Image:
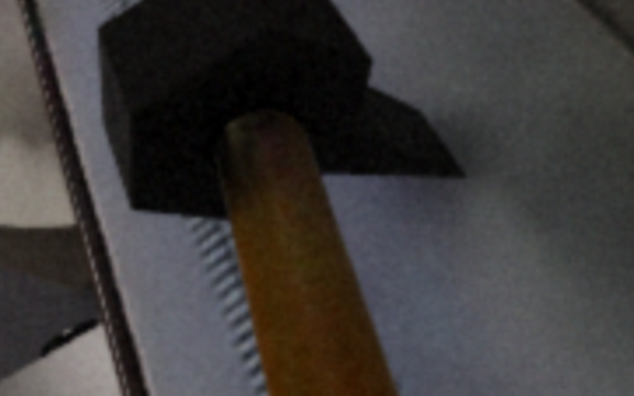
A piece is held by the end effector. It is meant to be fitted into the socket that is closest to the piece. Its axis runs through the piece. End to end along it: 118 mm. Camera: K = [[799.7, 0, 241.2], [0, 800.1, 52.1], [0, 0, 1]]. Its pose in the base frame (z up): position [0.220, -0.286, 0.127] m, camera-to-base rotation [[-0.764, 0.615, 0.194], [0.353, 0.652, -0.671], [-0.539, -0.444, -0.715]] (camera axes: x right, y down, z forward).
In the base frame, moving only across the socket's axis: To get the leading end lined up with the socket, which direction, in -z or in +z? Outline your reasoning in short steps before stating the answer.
Move right ≈ -0.6 mm, along [-0.95, 0.00, -0.31]
Move away from the camera ≈ 4.3 mm, along [0.31, 0.00, -0.95]
z: -0.6 × -0.31 + 4.3 × -0.95 = -3.9 mm
Answer: -z
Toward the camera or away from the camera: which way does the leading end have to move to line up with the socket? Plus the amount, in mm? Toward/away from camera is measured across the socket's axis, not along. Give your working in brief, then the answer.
Leading end at (259, 141), socket at (252, 138)
Gap along the axis ≈ 4.1 mm
Pushed straight in, it lands at (247, 118)
Its miss has a component of 20.0 px toward the camera
Scale that way ≈ 4.64 px/mm
Offset = 20.0 / 4.64 = 4.3 mm
Answer: Away, 4.3 mm
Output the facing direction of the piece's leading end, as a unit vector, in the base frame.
[-0.03, -0.96, -0.28]
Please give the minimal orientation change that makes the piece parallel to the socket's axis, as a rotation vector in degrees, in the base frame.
[-16, 0, 2]
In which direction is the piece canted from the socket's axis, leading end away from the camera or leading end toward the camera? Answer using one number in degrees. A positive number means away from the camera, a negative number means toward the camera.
15
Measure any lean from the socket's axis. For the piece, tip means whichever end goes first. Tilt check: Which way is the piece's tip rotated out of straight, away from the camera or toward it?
The tip is rotated 15° away from the camera.
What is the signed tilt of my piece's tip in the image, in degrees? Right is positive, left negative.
7°
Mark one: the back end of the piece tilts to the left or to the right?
left
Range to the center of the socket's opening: 10.7 cm
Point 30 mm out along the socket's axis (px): (353, 340)
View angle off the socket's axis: 54°
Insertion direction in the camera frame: [-0.35, -0.65, 0.67]
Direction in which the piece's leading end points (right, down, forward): [-0.16, -0.52, 0.84]
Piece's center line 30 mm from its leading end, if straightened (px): (369, 359)
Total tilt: 17°
